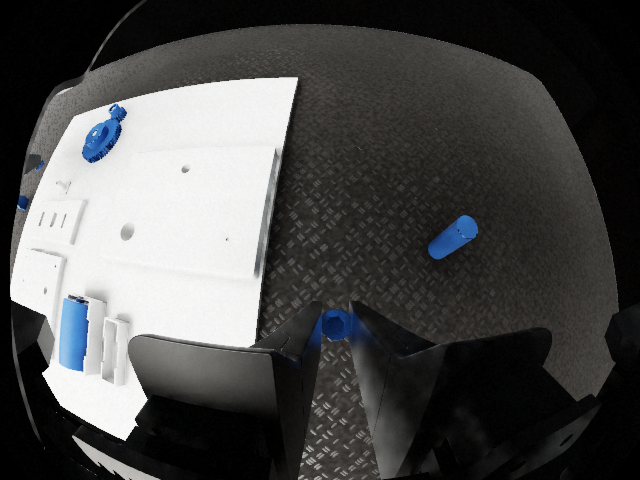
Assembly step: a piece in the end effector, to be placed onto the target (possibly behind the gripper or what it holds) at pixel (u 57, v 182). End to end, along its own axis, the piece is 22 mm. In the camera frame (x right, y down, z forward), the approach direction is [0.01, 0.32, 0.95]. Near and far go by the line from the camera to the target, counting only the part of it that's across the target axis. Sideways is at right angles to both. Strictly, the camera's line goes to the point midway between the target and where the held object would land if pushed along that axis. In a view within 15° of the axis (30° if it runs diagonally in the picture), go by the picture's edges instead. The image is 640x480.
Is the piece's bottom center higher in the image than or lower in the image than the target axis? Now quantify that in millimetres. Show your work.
Bottom at (41, 166), target at (57, 182)
Gap along the axis ≈ 31.4 mm
Pushed straight on, it lands at (57, 178)
Its miss has a component of 2.9 px toward the top of the picture
Scale that way ≈ 0.81 px/mm
Offset = 2.9 / 0.81 = 3.6 mm
Final answer: higher, 3.6 mm
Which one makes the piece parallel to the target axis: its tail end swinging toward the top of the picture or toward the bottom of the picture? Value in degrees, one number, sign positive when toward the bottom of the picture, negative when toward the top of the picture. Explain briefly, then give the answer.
Bottom at (41, 166)
10 mm back along its center line: (36, 161)
If it were straight, that would be at (35, 162)
The difference has a component of 1.2 px toward the top of the picture
At about 0.87 px/mm, that's 1.2 / 0.87 = 1.4 mm
Its tail end leans asin(1.4 / 10) = 8° that way, so its bottom points toward the bottom of the picture
Final answer: 8
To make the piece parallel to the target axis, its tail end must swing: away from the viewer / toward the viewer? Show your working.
If it were straight, the piece would be seen about 70° from end-on
It's seen about 79° from end-on
Its tail end leans 79 - 70 = 9° away from the viewer, so its bottom points toward the viewer
Final answer: toward
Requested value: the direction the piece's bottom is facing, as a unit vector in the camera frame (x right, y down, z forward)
[0.10, 0.49, 0.87]
